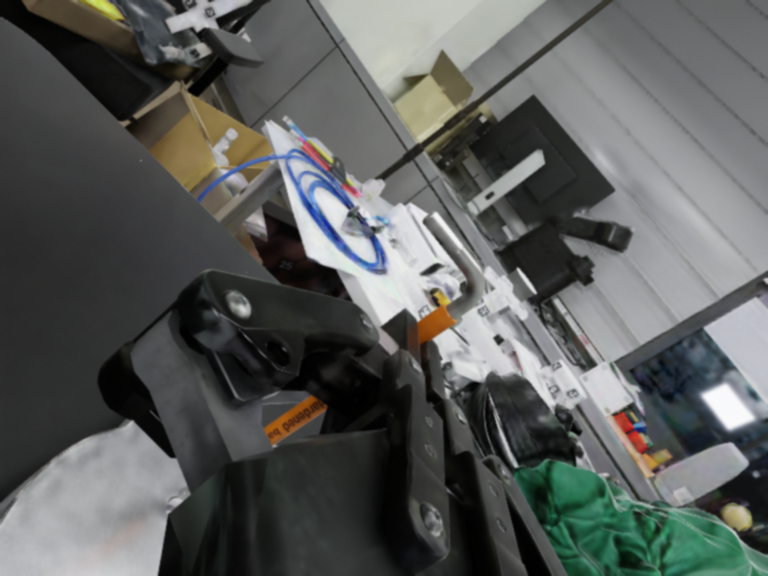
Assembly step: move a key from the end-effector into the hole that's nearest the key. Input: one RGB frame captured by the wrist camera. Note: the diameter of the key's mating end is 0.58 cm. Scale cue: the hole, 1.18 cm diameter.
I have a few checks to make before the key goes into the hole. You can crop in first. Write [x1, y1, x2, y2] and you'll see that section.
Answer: [120, 460, 220, 560]
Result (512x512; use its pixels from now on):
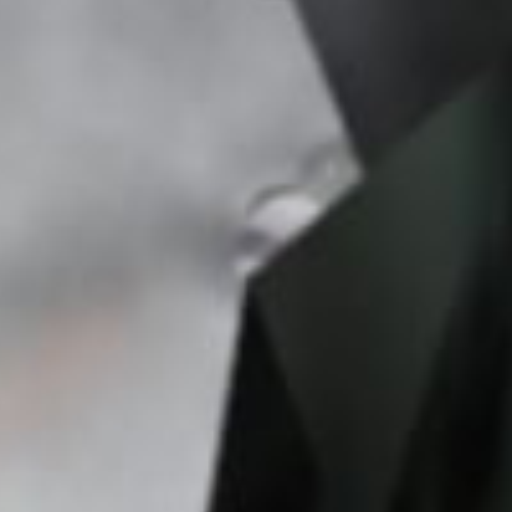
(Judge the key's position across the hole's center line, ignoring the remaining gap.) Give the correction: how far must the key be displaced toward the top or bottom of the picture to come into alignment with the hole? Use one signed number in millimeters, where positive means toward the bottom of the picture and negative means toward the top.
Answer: +4.7 mm
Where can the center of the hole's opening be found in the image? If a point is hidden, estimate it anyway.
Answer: (304, 261)
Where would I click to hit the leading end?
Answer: (317, 181)
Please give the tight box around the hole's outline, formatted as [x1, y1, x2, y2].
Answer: [242, 191, 363, 333]
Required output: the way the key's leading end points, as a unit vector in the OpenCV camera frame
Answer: [-0.76, 0.56, 0.32]
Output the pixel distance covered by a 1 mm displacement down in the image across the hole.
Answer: 12.2
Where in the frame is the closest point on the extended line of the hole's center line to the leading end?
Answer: (347, 231)
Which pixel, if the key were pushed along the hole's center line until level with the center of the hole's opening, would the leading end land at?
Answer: (274, 212)
